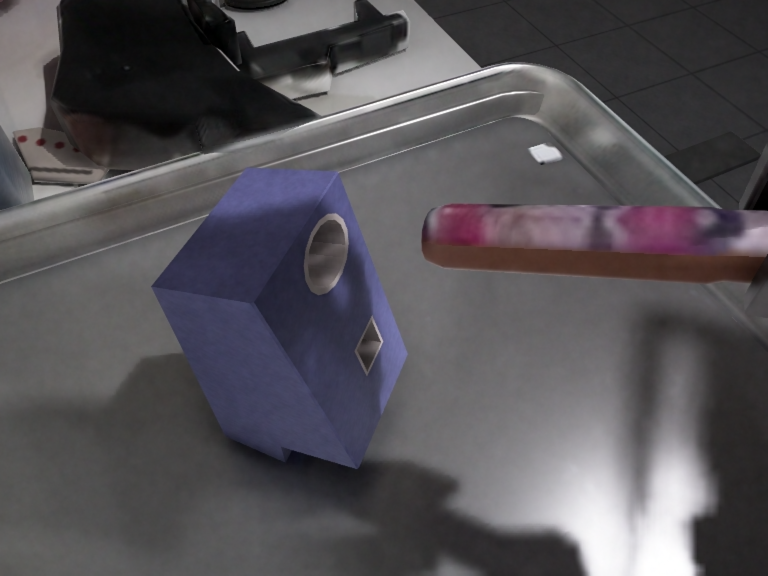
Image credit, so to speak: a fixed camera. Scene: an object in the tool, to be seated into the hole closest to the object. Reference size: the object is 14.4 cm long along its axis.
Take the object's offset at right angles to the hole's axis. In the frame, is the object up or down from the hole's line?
It's up from the line in the frame.

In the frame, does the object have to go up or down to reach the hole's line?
It has to go down in the frame.

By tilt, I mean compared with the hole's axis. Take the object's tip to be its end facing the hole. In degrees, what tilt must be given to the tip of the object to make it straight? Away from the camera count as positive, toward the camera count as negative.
+2°

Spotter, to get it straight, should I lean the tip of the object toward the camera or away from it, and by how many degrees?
Away from the camera, 2°

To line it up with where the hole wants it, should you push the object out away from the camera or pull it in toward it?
Pull in

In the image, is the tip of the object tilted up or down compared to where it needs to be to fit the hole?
down
